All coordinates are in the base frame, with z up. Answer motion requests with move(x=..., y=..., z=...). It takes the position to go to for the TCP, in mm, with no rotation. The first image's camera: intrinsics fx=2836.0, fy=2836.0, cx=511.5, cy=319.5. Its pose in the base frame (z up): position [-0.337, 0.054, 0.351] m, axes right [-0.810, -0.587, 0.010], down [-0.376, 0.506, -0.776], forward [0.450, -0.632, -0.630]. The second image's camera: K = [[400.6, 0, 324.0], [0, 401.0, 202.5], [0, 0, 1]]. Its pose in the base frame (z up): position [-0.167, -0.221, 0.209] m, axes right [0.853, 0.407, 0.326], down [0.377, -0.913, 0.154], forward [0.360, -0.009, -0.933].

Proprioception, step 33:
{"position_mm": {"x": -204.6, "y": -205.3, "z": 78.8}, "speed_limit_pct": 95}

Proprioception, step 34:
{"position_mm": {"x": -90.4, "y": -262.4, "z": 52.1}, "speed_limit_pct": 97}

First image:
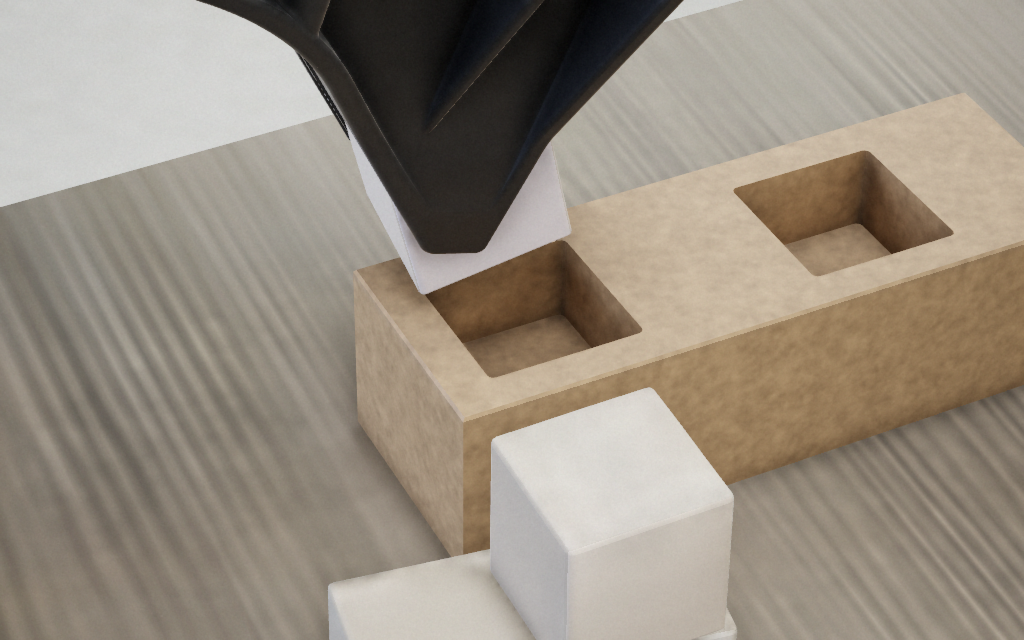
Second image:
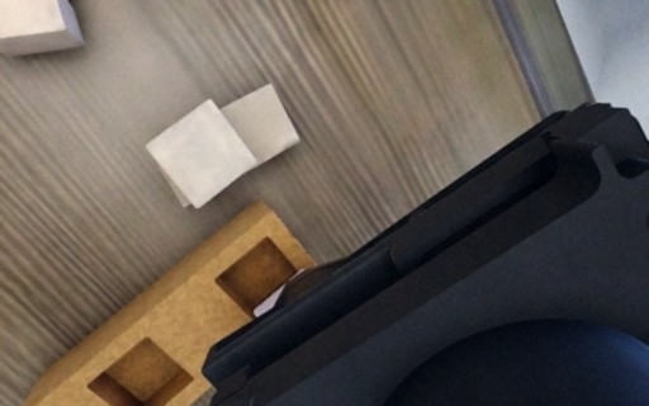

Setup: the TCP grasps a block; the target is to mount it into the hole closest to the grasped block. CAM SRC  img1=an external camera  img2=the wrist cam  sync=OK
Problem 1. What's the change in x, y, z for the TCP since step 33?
{"x": 114.2, "y": -57.1, "z": -26.7}
